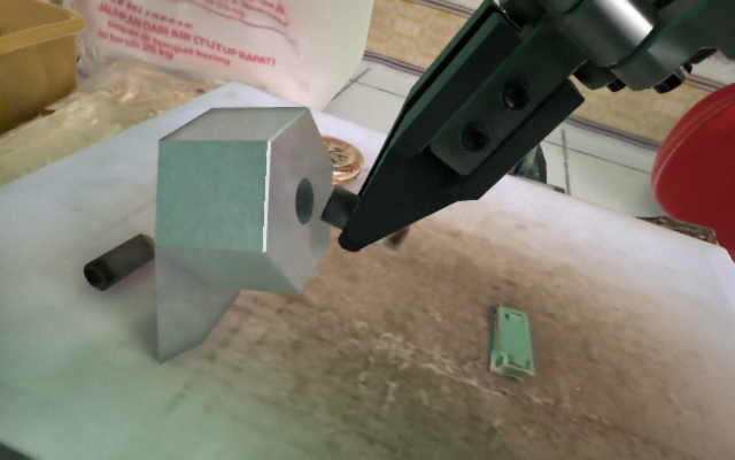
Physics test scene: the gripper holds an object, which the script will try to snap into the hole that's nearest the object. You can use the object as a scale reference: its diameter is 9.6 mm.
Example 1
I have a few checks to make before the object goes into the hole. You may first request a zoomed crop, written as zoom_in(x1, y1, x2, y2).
zoom_in(270, 140, 420, 290)
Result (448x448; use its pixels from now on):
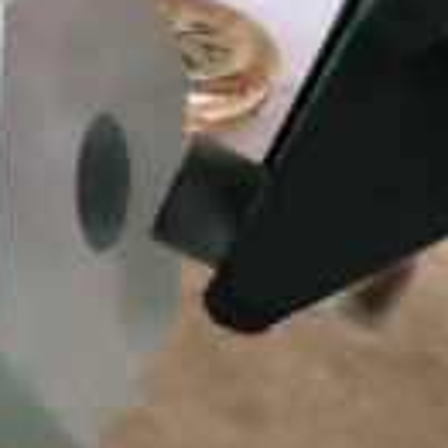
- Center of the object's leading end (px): (171, 184)
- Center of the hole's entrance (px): (104, 182)
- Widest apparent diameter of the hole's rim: 139 px
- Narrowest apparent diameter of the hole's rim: 54 px
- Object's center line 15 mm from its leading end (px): (335, 264)
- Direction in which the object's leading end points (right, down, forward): [-0.90, -0.43, -0.12]
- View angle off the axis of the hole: 67 degrees
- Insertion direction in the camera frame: [-0.96, -0.05, 0.26]
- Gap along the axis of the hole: 5.9 mm
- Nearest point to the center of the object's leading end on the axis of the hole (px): (170, 185)
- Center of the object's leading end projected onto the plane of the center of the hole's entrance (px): (105, 181)
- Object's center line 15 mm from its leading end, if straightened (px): (350, 192)

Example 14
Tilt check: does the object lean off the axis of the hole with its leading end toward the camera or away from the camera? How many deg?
21 degrees toward

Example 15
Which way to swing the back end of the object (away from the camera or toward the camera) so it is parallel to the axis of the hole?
Toward

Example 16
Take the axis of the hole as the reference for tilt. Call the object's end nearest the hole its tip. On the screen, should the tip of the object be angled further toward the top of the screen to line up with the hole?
No

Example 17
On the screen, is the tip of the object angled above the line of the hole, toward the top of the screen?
Yes
